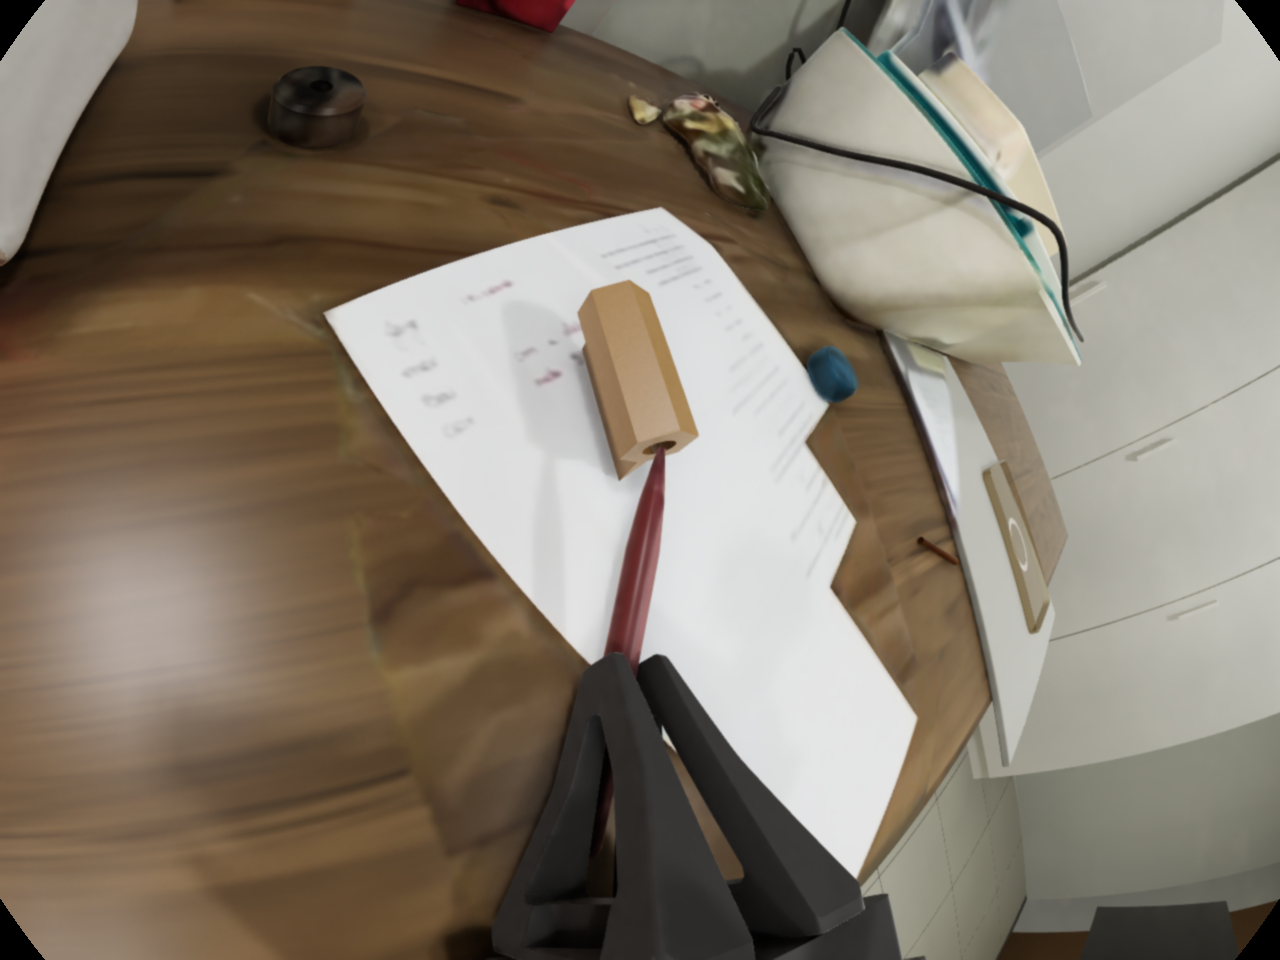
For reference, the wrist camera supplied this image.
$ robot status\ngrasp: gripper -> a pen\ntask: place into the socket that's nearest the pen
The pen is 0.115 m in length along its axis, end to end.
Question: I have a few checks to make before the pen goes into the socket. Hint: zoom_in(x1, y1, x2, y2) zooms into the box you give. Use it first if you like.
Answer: zoom_in(590, 390, 750, 550)
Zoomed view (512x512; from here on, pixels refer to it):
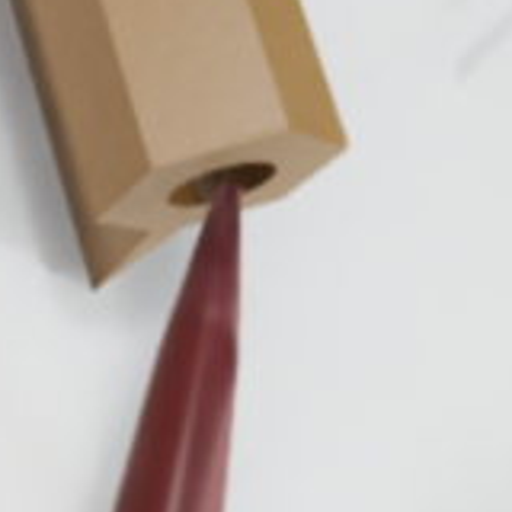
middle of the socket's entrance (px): x=222, y=184
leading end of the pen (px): x=231, y=179
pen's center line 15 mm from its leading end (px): x=200, y=343
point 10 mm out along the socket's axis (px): x=253, y=287
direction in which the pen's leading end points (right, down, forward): [0.19, -0.94, 0.27]
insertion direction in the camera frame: [-0.28, -0.93, 0.24]
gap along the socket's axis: 2 mm
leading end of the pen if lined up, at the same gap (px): x=227, y=200
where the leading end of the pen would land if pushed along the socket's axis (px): x=225, y=163

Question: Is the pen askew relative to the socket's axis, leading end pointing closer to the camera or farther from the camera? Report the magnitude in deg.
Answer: 6° farther

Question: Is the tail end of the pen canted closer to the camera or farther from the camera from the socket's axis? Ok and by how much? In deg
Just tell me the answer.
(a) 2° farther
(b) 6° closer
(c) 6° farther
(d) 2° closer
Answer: b

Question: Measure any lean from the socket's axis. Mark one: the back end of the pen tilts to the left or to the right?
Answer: left

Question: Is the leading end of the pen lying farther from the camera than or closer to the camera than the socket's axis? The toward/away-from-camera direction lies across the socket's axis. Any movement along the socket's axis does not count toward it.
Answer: closer

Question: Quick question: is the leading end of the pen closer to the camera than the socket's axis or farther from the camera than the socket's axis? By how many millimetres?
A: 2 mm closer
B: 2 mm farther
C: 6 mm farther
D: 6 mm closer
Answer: D
